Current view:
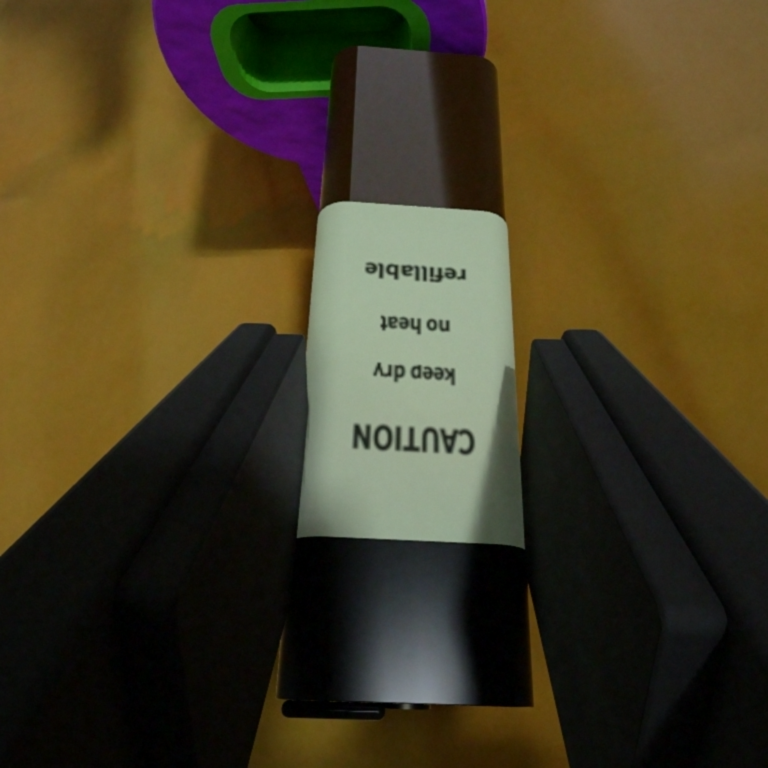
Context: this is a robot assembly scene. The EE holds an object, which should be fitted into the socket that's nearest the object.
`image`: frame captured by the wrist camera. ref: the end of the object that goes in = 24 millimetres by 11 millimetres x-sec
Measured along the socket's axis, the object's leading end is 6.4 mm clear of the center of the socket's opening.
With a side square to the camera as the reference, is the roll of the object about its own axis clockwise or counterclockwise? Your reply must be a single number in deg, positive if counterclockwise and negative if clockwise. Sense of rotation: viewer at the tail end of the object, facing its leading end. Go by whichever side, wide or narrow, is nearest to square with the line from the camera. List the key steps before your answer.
Across its leading end, its midline runs from [331, 75] to [495, 88]
Square to the camera, that would run from [332, 82] to [496, 82]
So it's rolled about 6° clockwise
Final answer: -6

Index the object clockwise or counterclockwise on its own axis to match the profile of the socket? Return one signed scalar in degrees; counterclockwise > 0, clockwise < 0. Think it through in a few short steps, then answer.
Across its leading end, its midline runs from [331, 75] to [495, 88]
Matched to the socket, that would run from [332, 84] to [496, 80]
So it's rolled about 8° clockwise
Final answer: 8

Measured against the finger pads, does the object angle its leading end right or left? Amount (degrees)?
left, 1°

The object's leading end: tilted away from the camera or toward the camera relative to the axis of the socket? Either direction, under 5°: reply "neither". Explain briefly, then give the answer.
Leading end at [414, 82]
50 mm back along its center line: [408, 397]
If it were straight, that would be at [419, 395]
The difference has a component of 2.3 px away from the camera
At about 3.56 px/mm, that's 2.3 / 3.56 = 0.6 mm
Its tail end leans asin(0.6 / 50) = 1° that way, so its leading end points toward the camera
Final answer: neither

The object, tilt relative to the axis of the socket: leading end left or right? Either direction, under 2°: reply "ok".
ok

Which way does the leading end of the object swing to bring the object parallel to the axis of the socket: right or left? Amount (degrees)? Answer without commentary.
left, 1°

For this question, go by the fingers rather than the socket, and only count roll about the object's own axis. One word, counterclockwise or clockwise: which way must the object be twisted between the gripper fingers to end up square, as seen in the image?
counterclockwise

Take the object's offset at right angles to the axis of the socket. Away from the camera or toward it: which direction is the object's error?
Toward the camera.

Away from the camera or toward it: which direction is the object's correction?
Away from the camera.

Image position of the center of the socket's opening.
[322, 51]

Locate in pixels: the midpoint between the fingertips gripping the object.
[414, 431]

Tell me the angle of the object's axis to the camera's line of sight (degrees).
42°

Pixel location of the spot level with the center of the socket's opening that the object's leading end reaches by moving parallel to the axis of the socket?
[413, 51]
